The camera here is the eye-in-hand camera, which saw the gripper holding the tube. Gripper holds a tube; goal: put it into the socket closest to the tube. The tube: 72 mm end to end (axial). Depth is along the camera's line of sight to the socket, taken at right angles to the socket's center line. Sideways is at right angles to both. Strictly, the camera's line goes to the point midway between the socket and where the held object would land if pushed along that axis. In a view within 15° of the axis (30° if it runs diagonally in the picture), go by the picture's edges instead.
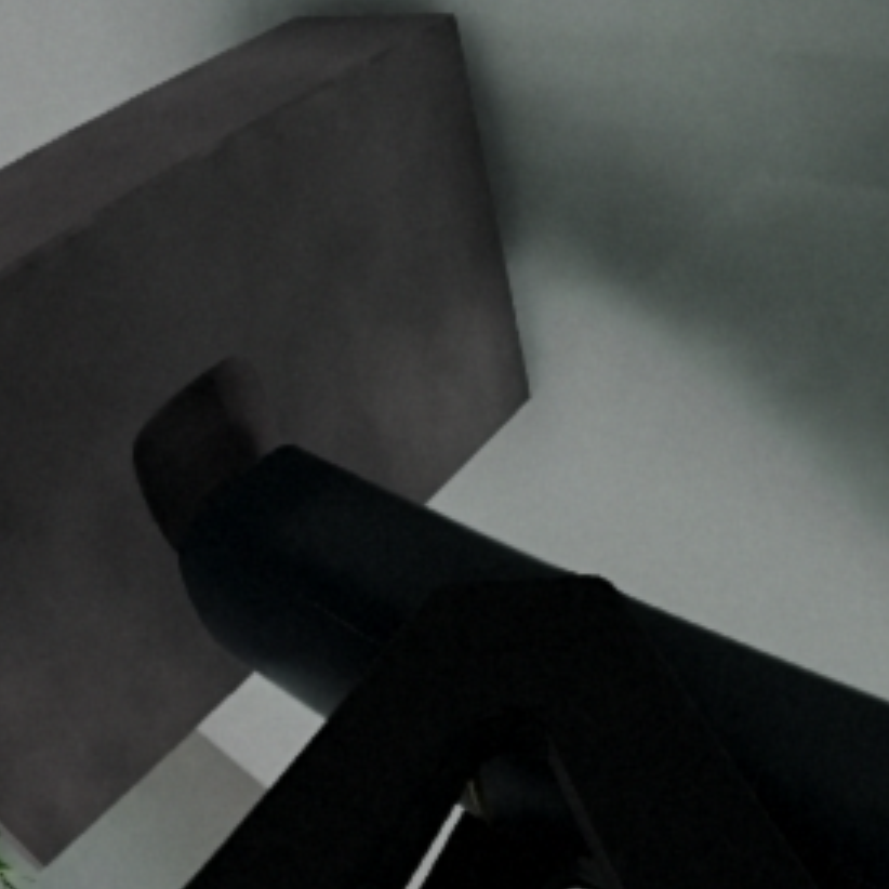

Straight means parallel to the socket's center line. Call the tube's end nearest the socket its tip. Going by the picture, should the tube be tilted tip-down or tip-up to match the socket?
tip-down
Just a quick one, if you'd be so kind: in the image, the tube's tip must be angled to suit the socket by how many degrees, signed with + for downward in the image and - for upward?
+2°
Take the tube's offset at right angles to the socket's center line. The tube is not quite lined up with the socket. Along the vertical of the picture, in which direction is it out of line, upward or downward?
Downward
